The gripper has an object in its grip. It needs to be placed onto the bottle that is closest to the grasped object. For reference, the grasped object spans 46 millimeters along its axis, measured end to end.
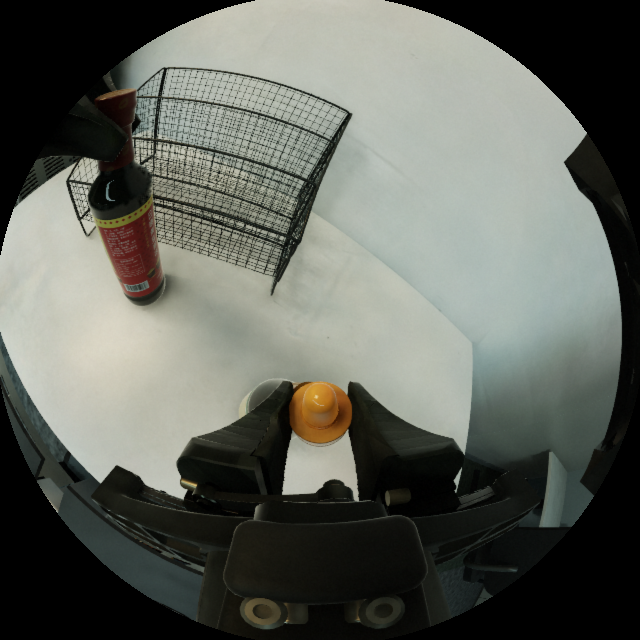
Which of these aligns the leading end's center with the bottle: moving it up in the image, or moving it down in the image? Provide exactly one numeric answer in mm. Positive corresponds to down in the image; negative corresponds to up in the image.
-10
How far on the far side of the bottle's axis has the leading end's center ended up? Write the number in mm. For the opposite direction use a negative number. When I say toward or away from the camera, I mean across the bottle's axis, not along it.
-1
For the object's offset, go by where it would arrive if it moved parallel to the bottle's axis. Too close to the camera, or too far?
Too close.
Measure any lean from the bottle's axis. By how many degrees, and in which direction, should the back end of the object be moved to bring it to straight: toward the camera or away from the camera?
23.4°, away from the camera
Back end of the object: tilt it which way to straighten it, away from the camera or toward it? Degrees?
Away from the camera, 23.4°
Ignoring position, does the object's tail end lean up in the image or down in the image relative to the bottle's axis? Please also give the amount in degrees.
Up, 12.5 deg
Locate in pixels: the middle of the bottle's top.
(310, 402)
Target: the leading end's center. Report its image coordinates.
(320, 418)
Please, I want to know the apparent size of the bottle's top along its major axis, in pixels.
42 px
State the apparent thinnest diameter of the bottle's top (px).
39 px
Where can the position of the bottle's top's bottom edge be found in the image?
(314, 423)
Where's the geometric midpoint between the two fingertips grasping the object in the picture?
(320, 396)
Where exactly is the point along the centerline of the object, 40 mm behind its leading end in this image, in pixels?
(319, 399)
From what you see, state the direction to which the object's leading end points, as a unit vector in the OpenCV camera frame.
[0.00, 0.58, 0.82]
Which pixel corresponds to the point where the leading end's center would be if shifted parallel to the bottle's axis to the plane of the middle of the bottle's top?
(311, 419)
